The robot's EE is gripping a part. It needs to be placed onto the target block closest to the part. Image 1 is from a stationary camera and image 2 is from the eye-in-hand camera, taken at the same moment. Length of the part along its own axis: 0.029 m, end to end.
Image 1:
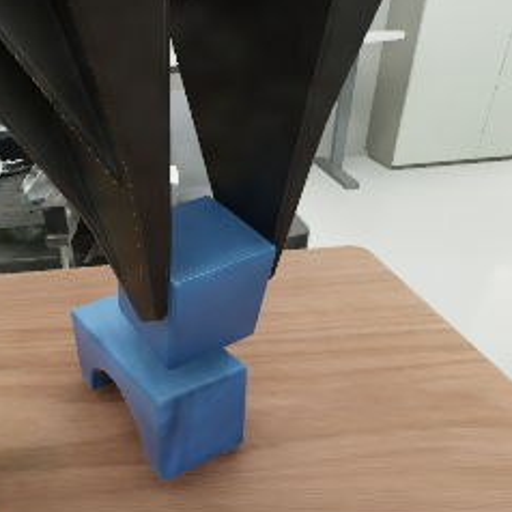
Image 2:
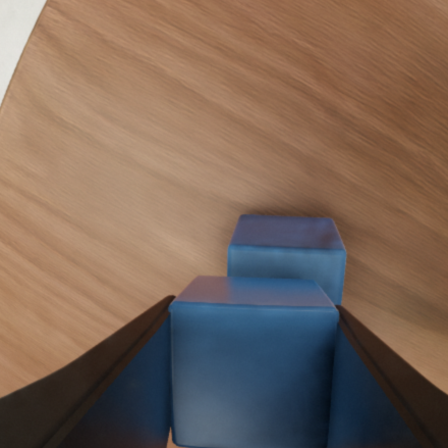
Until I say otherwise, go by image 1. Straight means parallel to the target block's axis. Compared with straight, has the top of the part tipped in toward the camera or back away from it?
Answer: It has tipped 14 degrees in toward the camera.
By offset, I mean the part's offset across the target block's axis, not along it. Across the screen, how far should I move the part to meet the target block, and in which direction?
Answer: 11.0 mm to the left
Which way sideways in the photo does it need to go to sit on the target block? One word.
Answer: left
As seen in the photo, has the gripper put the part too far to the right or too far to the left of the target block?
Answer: It has put it too far to the right.
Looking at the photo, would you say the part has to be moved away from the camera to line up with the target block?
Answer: Yes
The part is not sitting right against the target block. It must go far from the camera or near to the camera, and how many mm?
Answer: Far from the camera, by 5.1 mm.
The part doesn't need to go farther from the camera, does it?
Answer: Yes, it does.
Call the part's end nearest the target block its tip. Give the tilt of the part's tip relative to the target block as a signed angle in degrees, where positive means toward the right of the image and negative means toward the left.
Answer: -5°
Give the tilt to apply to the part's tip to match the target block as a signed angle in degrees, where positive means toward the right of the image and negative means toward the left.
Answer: +5°
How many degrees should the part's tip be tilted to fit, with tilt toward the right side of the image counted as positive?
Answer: 5°
